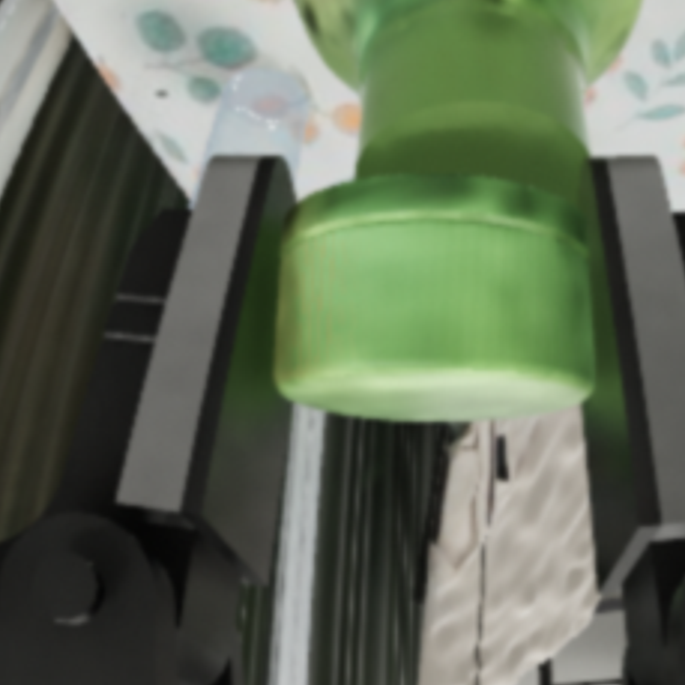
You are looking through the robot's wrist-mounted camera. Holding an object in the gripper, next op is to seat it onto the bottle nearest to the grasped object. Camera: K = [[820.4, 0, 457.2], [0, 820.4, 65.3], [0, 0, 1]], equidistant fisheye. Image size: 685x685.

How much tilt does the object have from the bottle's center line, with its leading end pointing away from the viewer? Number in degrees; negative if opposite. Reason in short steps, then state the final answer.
If it were straight, the object would be seen about 53° from end-on
It's seen about 69° from end-on
Its tail end leans 69 - 53 = 16° away from the viewer, so its leading end points toward the viewer
So: -16
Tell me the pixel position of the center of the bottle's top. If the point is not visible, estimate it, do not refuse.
[474, 188]
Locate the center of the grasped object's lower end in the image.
[435, 236]
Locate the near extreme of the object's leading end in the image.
[432, 171]
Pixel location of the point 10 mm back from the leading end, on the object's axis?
[434, 333]
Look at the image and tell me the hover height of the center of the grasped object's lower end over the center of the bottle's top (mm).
6.1
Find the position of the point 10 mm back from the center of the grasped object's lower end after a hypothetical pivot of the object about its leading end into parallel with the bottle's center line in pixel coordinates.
[433, 321]
